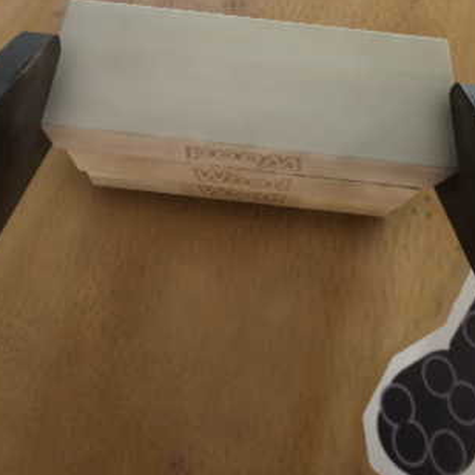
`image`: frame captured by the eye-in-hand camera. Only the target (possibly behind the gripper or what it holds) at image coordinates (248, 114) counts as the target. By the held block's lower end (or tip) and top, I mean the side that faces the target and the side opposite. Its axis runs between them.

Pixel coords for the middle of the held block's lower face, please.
(249, 105)
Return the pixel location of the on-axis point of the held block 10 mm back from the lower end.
(252, 87)
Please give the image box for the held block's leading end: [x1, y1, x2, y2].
[49, 31, 435, 189]
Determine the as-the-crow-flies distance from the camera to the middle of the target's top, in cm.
12.3 cm
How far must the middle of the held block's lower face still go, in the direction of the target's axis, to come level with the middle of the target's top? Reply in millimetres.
10.0 mm
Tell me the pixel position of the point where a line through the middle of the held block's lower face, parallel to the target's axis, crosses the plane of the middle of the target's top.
(245, 124)
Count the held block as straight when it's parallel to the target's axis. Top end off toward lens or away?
toward
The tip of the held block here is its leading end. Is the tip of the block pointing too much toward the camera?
No
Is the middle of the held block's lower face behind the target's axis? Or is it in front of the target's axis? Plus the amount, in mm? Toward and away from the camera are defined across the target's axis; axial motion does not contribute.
2.3 mm in front
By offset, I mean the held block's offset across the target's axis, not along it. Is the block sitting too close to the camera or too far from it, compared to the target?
Too close
